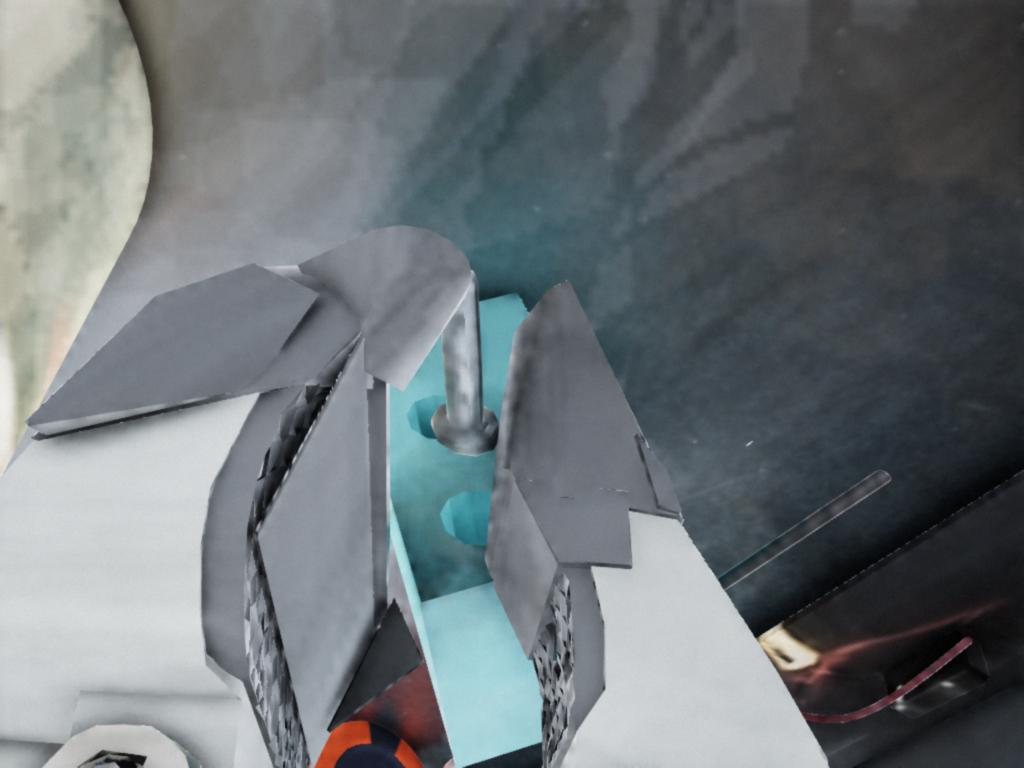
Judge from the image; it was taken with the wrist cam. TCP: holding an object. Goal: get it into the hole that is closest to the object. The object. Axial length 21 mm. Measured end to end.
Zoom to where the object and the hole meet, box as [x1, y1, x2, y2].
[250, 230, 630, 610]
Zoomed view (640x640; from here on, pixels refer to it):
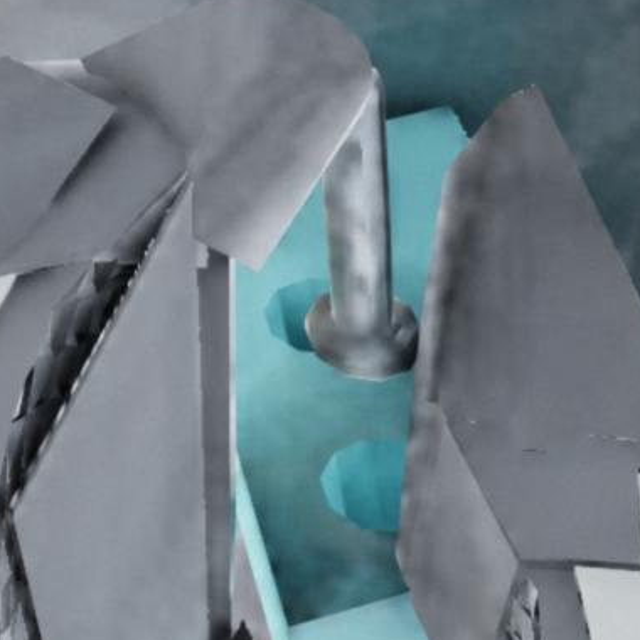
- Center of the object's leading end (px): (364, 342)
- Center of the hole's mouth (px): (385, 484)
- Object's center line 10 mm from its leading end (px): (357, 224)
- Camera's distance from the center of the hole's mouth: 12.2 cm
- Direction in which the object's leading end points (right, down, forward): [0.01, 0.75, 0.66]
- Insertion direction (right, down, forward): [0.08, 0.76, 0.65]
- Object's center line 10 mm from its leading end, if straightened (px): (346, 222)

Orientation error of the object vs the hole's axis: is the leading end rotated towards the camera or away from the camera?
Away

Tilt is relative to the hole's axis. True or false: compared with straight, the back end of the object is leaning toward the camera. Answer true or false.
true

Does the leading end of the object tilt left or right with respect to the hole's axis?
Left

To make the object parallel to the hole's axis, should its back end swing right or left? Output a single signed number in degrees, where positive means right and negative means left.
-4

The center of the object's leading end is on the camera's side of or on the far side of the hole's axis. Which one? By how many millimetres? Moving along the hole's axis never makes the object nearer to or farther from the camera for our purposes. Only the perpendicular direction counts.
0.1 mm to the camera's side

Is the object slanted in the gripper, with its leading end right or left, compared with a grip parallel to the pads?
Right
